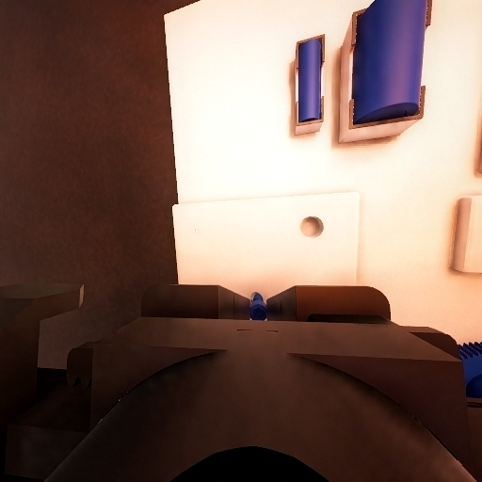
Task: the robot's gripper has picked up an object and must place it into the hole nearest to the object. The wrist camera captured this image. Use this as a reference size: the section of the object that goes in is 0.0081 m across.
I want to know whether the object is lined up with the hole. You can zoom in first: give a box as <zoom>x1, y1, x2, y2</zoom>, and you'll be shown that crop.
<zoom>220, 250, 320, 350</zoom>
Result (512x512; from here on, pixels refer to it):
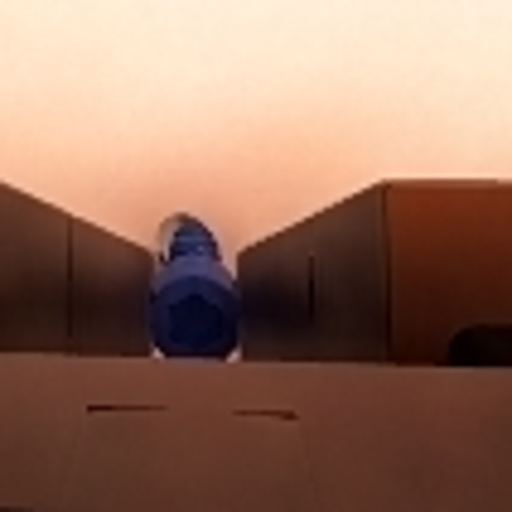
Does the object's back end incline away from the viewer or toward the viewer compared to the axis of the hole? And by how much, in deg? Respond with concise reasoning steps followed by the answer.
If it were straight, the object would be seen about 27° from end-on
It's seen about 19° from end-on
Its back end leans 27 - 19 = 8° toward the viewer, so its leading end points away from the viewer
Answer: toward, 8 degrees
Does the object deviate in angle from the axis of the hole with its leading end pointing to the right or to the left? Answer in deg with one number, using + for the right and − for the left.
-6
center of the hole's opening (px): x=183, y=240
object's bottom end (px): x=194, y=248
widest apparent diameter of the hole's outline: 55 px
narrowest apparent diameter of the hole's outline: 49 px
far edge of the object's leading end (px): x=186, y=271
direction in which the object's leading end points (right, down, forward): [0.10, 0.00, 1.00]
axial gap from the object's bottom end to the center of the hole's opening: 2.1 mm
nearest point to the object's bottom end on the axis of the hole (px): x=181, y=246
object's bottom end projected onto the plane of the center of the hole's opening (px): x=196, y=242
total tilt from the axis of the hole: 11 degrees
